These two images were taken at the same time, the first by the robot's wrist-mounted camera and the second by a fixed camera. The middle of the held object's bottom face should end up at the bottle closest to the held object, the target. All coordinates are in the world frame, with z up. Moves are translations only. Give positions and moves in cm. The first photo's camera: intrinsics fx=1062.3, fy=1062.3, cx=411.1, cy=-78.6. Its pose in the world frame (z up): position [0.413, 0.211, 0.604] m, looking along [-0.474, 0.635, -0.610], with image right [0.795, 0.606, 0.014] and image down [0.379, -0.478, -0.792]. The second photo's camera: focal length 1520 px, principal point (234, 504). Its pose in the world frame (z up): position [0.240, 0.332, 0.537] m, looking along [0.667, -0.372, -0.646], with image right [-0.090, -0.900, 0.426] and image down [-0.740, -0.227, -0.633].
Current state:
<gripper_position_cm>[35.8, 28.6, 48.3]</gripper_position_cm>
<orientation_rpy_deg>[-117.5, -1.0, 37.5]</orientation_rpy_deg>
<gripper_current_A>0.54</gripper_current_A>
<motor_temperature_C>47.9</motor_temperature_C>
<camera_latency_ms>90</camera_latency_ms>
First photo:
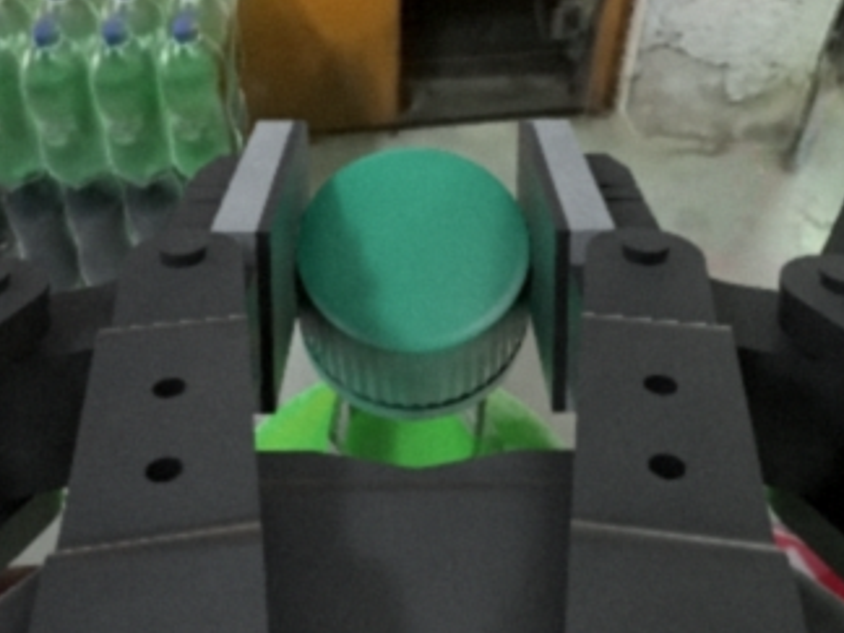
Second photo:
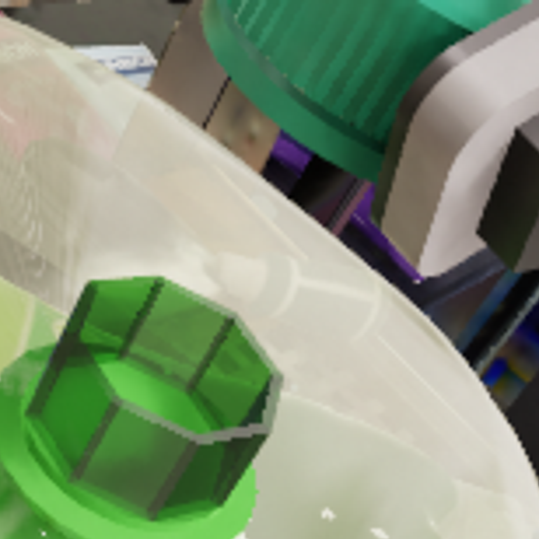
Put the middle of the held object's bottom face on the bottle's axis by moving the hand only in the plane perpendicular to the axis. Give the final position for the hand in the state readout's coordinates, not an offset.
[35.6, 28.8, 48.3]
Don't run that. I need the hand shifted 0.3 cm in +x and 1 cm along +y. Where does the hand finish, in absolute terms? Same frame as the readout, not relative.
[36.1, 29.6, 48.3]
